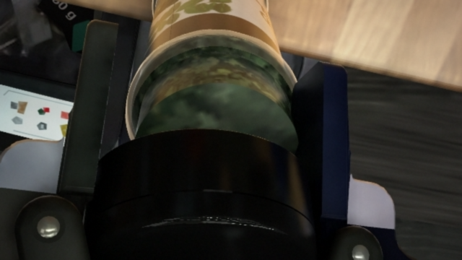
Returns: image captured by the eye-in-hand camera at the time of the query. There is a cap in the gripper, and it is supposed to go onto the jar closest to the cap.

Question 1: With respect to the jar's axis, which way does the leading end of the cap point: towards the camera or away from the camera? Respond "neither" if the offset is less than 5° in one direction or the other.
towards

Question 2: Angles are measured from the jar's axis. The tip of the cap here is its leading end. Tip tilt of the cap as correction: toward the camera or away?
As correction, the tip should be tilted 24.6° away from the camera.

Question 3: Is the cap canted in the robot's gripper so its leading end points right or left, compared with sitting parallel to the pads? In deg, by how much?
0.4° left

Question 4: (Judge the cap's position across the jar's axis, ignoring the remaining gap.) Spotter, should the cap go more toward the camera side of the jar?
Yes

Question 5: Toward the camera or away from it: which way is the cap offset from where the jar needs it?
Away

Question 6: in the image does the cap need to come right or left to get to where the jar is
right

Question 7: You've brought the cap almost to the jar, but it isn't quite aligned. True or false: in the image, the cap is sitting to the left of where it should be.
True

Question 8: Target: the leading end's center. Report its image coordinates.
(200,188)

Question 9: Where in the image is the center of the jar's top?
(216,157)

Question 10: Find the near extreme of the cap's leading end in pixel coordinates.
(196,127)

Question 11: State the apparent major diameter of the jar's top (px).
167

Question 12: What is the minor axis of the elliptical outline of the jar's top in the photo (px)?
138

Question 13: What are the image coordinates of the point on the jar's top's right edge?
(299,155)

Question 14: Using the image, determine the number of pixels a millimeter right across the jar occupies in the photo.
4.0

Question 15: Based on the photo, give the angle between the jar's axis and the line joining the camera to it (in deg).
34.1

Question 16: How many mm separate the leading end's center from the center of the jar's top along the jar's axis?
12 mm

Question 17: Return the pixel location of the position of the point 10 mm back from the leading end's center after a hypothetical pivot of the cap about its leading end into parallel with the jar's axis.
(200,216)

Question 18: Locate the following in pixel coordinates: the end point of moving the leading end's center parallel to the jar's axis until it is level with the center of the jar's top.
(200,160)
